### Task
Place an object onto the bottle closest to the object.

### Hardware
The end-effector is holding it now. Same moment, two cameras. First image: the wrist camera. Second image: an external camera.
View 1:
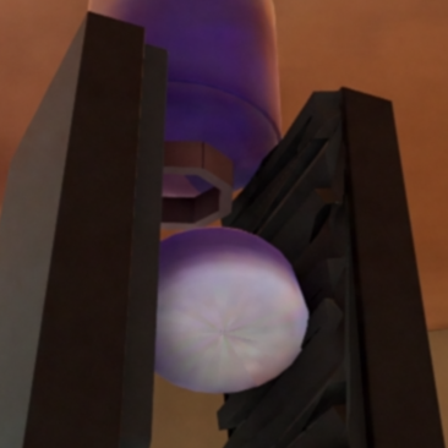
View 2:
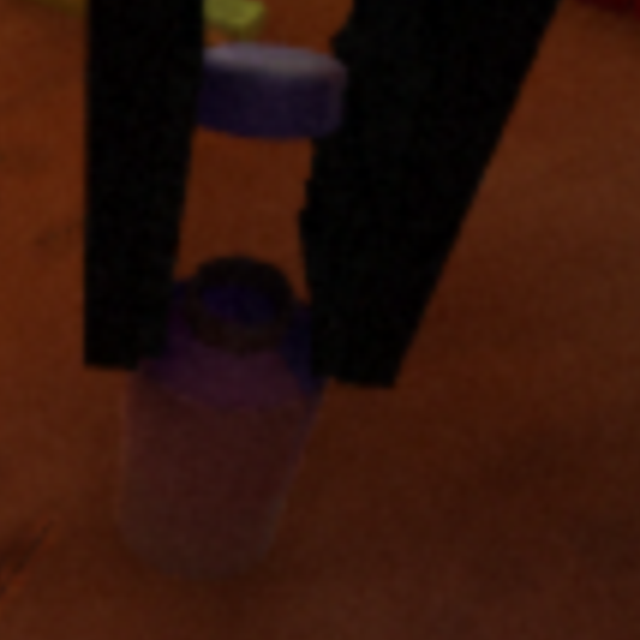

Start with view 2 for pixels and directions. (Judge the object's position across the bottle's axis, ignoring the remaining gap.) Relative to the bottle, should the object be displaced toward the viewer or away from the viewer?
Toward the viewer
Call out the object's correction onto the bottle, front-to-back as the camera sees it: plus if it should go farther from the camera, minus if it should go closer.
-10.5 mm
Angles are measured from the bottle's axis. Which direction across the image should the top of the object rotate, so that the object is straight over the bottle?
Right
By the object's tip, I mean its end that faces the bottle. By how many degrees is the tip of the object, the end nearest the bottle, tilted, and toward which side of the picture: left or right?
4.2° to the right
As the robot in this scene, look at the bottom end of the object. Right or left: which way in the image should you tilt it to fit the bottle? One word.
left
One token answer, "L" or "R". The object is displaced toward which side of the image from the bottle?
L
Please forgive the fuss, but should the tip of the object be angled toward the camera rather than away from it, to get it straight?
No
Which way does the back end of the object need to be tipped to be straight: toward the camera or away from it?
The back end needs to be tipped toward the camera.
